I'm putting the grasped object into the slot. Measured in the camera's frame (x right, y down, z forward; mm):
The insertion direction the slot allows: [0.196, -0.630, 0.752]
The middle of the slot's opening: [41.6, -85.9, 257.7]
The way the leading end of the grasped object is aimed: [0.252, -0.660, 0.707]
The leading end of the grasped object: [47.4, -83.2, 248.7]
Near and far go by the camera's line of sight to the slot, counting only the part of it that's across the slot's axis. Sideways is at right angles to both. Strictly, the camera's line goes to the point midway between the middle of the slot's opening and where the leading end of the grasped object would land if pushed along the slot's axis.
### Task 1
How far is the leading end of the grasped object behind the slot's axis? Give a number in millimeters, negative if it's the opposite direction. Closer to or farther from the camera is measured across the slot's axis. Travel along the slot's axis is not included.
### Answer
-4.1
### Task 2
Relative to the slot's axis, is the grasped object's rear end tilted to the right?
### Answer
No
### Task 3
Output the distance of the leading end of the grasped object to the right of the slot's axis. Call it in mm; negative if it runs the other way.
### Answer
7.2
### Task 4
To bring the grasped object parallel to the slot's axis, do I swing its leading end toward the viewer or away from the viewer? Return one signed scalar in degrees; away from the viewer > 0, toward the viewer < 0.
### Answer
3
